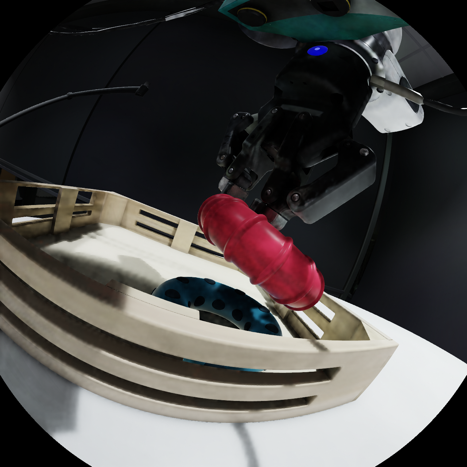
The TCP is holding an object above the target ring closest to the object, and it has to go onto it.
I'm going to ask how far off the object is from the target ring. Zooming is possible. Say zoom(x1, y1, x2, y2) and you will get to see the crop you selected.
zoom(110, 190, 380, 460)
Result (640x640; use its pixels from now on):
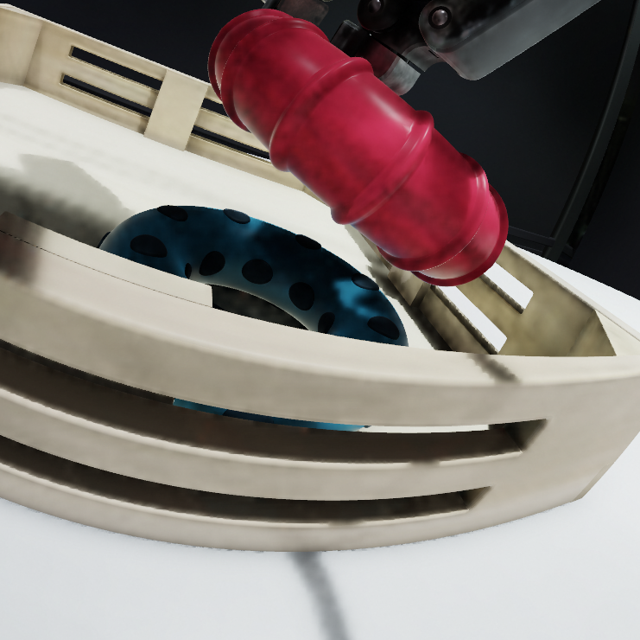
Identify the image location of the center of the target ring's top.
(272, 266)
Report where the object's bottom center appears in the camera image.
(323, 186)
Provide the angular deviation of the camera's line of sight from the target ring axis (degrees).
65.7
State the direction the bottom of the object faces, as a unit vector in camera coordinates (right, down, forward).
[-0.66, 0.75, 0.02]
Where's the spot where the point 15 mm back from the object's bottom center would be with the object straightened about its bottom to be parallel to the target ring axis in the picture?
(344, 136)
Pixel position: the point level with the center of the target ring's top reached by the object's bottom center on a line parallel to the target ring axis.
(287, 267)
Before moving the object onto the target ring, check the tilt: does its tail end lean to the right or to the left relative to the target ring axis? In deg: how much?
18.3° right
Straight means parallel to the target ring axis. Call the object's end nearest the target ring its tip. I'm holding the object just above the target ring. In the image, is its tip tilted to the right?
No
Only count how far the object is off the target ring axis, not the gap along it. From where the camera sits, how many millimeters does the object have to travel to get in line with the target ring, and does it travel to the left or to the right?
3.8 mm, to the left
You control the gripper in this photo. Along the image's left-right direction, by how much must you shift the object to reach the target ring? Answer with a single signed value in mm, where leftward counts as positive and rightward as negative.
+3.8 mm
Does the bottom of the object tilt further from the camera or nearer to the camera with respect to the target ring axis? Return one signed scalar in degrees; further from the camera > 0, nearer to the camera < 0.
-5.2
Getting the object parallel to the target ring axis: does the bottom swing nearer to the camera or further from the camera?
Further
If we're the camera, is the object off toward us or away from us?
away from us
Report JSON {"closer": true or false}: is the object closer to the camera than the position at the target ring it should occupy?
{"closer": false}
